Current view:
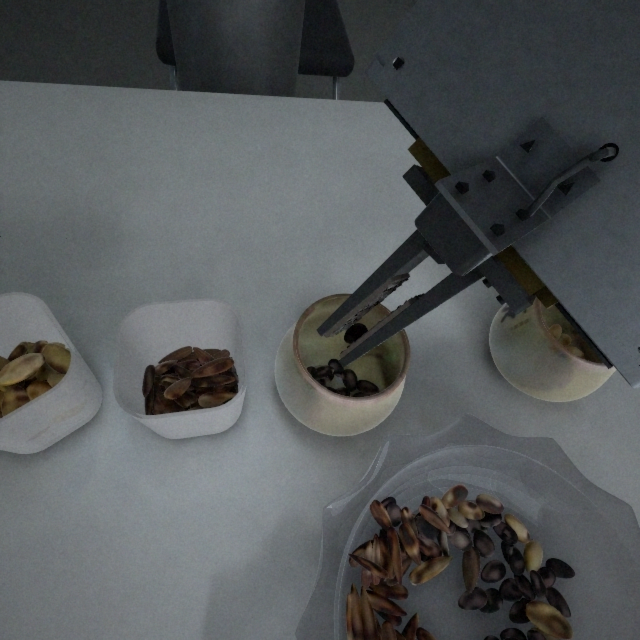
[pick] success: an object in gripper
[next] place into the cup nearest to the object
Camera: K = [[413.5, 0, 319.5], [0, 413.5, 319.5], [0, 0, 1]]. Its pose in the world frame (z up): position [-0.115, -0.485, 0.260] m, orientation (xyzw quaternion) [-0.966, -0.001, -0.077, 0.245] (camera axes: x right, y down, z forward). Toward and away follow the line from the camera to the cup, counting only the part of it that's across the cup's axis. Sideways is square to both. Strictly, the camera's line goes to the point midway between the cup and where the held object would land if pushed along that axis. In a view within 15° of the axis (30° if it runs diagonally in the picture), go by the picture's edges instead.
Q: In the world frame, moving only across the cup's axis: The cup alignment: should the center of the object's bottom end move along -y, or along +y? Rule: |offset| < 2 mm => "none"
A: -y
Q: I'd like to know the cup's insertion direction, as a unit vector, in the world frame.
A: [0.00, 0.00, -1.00]
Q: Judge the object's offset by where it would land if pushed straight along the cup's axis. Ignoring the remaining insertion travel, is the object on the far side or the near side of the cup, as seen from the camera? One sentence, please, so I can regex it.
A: It is on the far side.
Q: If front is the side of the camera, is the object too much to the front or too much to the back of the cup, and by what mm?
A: Too much to the back, 2.1 mm.
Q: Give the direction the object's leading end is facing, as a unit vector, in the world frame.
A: [-0.01, 0.10, -0.99]
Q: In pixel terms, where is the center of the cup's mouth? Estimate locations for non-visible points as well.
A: (353, 343)
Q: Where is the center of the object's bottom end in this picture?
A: (354, 334)
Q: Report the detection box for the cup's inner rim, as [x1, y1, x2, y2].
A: [298, 296, 406, 397]
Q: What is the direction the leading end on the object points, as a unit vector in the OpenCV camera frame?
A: [-0.16, 0.38, 0.91]
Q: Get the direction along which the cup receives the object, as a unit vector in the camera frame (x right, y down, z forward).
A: [-0.15, 0.47, 0.87]
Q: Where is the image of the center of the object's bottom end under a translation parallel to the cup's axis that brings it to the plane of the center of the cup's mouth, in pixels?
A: (352, 339)
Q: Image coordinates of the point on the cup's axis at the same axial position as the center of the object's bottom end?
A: (355, 338)
